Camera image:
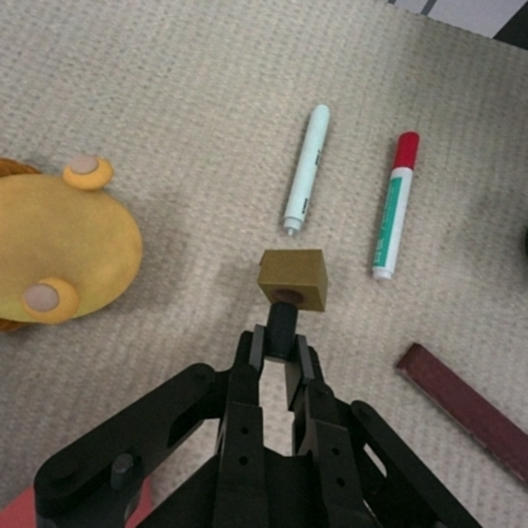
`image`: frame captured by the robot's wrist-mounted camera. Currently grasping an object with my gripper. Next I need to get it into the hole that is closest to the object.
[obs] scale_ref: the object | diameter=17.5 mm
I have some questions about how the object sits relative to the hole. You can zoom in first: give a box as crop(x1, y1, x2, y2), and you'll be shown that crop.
crop(220, 260, 340, 380)
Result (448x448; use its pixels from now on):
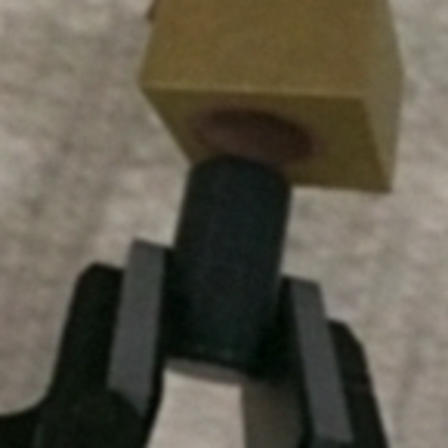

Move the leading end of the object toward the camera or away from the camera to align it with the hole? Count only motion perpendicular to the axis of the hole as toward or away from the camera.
Toward

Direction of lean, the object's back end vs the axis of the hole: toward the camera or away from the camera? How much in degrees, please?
Away, 1°
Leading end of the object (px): (240, 175)
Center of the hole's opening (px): (255, 136)
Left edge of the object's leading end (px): (188, 165)
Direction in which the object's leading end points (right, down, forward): [0.20, -0.85, 0.50]
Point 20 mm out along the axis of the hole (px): (232, 258)

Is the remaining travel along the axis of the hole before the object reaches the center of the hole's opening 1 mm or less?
No
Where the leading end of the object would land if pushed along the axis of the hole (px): (244, 157)
